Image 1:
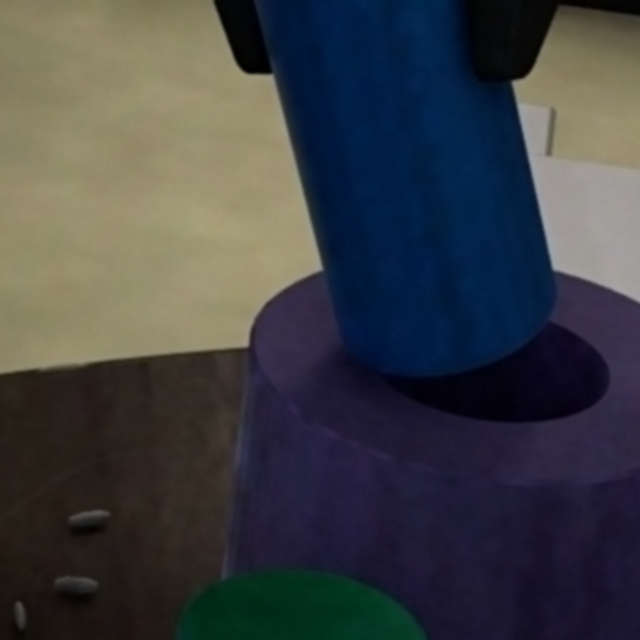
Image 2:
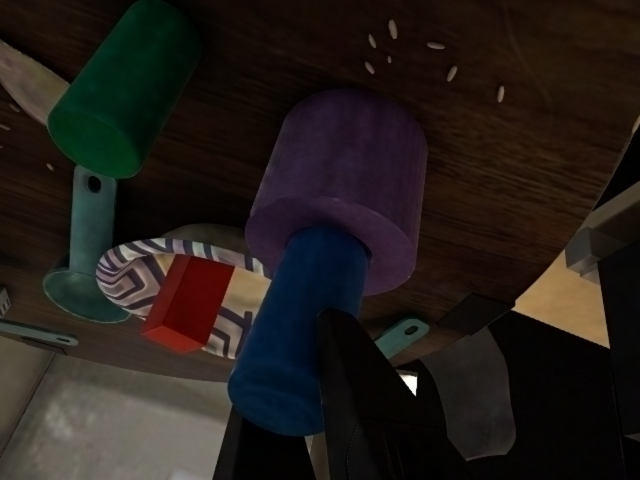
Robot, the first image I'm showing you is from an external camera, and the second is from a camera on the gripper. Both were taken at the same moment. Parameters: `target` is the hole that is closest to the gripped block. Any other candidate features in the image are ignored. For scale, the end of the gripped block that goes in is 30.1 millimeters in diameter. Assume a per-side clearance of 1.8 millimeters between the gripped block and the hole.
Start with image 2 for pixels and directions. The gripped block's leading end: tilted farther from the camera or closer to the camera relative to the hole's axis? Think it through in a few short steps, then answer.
If it were straight, the gripped block would be seen about 58° from end-on
It's seen about 39° from end-on
Its back end leans 58 - 39 = 19° closer to the camera, so its leading end points farther from the camera
Answer: farther
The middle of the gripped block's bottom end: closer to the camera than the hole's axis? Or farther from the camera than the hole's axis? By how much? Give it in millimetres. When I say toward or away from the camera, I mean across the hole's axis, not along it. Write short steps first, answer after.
Image 2: leading end at (326, 260), hole at (328, 253)
Image 1: leading end at (449, 316), hole at (487, 361)
Let g be the gap along the axis, d the offset away from image 2's camera, and s the offset to the right in image 2
s ≈ -0.1 mm
In image 2 it looks 2.3 mm out along the axis: 0.84 g + 0.54 d = 2.3
In image 1 it looks -5.9 mm across the axis (right is positive): 0.97 d - 0.25 s = -5.9
Solving: g = 6.7 mm, d = -6.1 mm
Answer: closer, 6.1 mm
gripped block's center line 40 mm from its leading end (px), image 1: (387, 59)
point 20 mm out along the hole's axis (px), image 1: (507, 229)
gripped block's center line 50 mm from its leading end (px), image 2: (293, 371)
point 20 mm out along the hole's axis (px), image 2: (317, 300)
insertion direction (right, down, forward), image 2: [0.20, -0.80, 0.56]
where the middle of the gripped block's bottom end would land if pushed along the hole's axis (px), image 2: (329, 245)
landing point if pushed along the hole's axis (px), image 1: (443, 360)
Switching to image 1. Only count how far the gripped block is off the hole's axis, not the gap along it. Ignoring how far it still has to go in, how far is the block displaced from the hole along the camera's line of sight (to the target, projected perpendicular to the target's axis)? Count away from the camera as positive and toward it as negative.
-1.6 mm
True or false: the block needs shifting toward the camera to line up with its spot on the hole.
False
